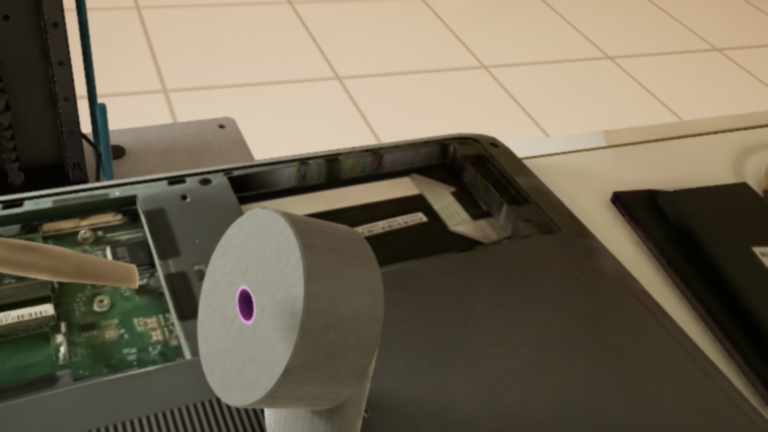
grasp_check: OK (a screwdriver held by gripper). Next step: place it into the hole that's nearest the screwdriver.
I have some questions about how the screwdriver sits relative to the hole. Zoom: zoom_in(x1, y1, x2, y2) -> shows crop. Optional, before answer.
zoom_in(0, 120, 300, 420)
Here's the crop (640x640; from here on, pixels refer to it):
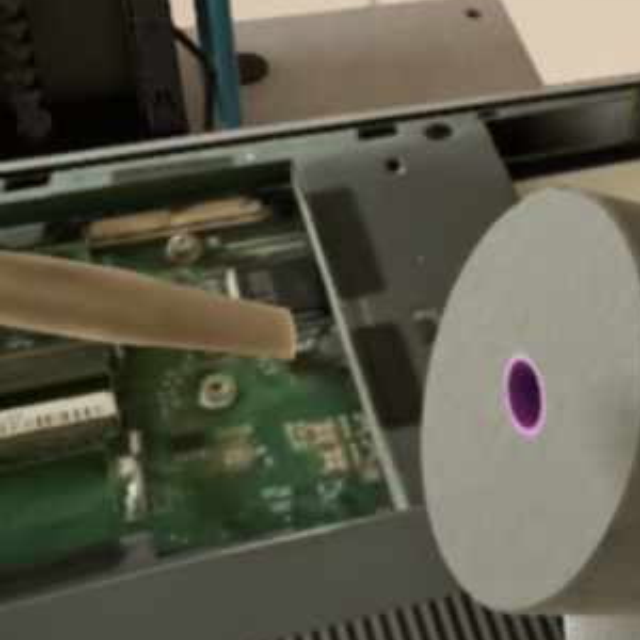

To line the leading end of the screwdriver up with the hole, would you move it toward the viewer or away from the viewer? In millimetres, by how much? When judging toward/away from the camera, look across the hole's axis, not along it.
Toward, 1.3 mm

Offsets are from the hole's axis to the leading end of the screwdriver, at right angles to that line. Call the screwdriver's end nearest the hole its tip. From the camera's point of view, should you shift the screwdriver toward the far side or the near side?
The near side
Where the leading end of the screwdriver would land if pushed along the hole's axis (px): (522, 366)

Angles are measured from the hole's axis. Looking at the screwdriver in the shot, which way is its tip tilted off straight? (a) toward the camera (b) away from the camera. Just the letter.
a

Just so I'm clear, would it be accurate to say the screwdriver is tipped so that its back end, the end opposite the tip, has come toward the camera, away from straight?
No
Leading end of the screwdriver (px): (291, 334)
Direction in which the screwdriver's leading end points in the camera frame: [0.79, 0.20, 0.58]
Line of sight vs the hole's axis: 59 deg
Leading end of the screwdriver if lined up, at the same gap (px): (291, 364)
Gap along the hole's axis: 27.7 mm

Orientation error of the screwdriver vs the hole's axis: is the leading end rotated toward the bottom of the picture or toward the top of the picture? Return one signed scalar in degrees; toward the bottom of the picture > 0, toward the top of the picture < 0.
+1
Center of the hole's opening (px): (524, 394)
